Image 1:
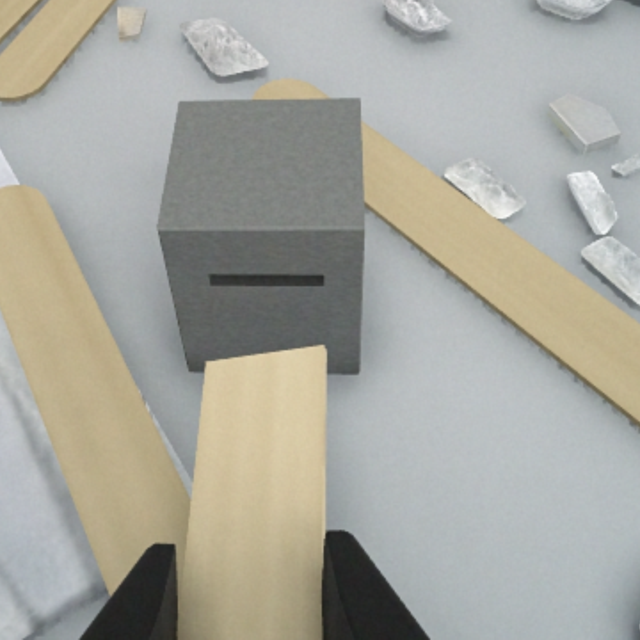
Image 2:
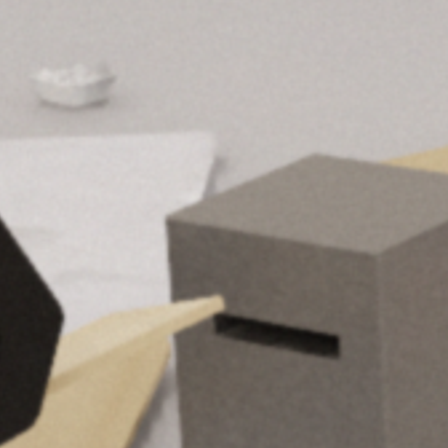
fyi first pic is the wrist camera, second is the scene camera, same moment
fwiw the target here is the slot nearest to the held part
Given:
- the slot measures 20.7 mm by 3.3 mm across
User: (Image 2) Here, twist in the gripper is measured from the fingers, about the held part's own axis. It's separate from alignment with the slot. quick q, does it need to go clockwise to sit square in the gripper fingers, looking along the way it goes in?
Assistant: yes

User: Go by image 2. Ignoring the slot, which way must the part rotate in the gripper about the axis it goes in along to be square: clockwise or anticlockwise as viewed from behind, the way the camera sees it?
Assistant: clockwise

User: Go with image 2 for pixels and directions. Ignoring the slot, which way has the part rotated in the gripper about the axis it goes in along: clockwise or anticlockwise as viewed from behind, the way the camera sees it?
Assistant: anticlockwise

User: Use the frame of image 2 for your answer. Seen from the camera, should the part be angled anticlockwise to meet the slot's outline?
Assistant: No

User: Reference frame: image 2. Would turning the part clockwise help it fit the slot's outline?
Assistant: Yes.

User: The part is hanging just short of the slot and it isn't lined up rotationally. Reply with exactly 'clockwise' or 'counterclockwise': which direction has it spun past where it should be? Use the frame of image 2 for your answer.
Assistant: counterclockwise

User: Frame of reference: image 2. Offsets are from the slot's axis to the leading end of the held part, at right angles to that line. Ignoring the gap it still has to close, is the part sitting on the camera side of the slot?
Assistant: Yes

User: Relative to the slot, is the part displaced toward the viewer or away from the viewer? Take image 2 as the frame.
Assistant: Toward the viewer

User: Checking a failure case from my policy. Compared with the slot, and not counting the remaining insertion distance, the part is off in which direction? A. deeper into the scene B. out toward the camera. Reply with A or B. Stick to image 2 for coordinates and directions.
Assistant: B

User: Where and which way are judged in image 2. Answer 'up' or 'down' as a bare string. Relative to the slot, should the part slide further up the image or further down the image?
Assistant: down

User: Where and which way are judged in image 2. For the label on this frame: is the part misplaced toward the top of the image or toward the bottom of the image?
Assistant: Top

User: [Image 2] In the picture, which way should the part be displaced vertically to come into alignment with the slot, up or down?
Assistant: Down
